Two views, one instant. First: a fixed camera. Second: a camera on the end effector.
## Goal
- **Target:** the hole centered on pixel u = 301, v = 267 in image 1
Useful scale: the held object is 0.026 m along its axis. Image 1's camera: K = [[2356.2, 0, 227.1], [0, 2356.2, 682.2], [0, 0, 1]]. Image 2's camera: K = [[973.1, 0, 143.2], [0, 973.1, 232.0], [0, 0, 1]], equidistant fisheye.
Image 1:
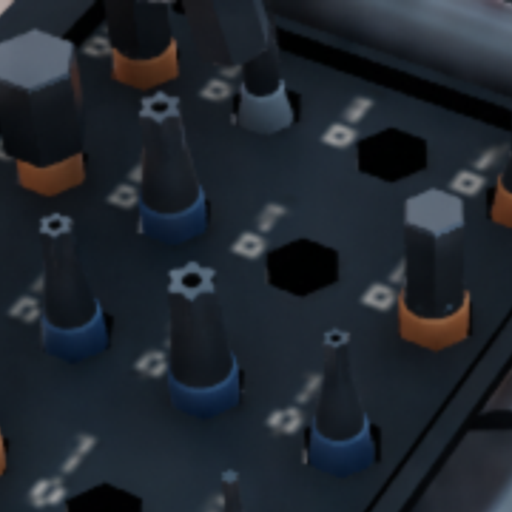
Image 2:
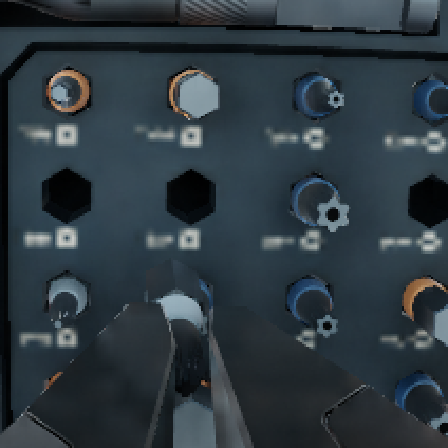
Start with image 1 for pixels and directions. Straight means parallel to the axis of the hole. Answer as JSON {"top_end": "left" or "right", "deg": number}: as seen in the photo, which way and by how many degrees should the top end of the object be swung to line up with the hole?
{"top_end": "right", "deg": 11}

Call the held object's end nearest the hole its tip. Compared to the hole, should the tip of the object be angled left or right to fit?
Left.

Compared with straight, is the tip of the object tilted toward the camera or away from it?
The tip is tilted 5° toward the camera.

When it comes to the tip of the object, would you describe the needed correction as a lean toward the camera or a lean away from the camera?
Away

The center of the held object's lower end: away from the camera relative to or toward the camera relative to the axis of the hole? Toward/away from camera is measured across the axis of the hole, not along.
Away
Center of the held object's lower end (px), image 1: (236, 47)
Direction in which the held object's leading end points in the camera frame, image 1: [0.26, 0.61, 0.75]
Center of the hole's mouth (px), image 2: (191, 197)
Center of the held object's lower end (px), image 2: (170, 283)
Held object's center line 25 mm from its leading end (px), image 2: (185, 386)
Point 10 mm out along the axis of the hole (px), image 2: (194, 206)
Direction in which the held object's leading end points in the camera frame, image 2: [-0.03, -0.36, 0.93]
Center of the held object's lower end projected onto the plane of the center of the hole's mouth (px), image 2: (166, 251)
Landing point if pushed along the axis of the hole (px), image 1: (251, 219)

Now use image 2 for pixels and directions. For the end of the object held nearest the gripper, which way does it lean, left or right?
right

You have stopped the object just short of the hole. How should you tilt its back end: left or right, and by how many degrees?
Left, 2°
